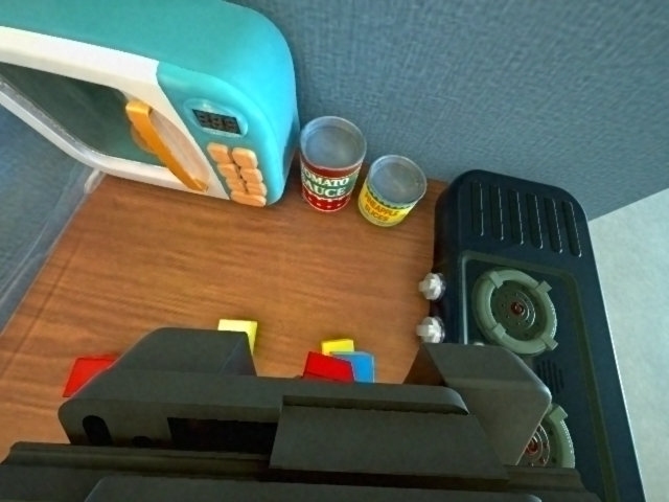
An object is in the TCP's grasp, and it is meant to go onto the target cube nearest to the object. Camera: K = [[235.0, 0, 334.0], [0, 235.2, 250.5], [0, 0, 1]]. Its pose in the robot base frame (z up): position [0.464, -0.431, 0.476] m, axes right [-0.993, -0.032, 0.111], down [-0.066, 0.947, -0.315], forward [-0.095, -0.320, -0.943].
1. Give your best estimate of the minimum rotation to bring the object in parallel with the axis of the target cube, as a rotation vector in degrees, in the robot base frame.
[15, -4, 0]

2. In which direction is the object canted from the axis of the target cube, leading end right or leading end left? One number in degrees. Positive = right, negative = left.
5

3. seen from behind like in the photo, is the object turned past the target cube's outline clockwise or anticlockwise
clockwise

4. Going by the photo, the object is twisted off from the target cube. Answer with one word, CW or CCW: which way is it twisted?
CW

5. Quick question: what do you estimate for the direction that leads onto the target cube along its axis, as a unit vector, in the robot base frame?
[0.00, 0.00, -1.00]

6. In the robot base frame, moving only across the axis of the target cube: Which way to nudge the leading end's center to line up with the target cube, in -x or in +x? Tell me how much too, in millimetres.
-x, 20 mm

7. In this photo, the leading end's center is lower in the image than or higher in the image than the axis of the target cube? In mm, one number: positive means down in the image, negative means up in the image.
-1

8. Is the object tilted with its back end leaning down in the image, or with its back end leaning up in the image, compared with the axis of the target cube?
Down

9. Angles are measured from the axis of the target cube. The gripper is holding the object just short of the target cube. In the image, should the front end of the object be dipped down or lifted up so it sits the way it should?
down
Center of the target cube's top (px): (353, 377)
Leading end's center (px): (324, 378)
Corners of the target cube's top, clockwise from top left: (332, 354), (373, 355), (374, 402), (331, 402)

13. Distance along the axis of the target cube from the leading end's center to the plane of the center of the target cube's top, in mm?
Hard to tell from nearly end-on: about 0 to 18 mm. A side view would help.
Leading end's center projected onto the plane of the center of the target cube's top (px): (324, 377)
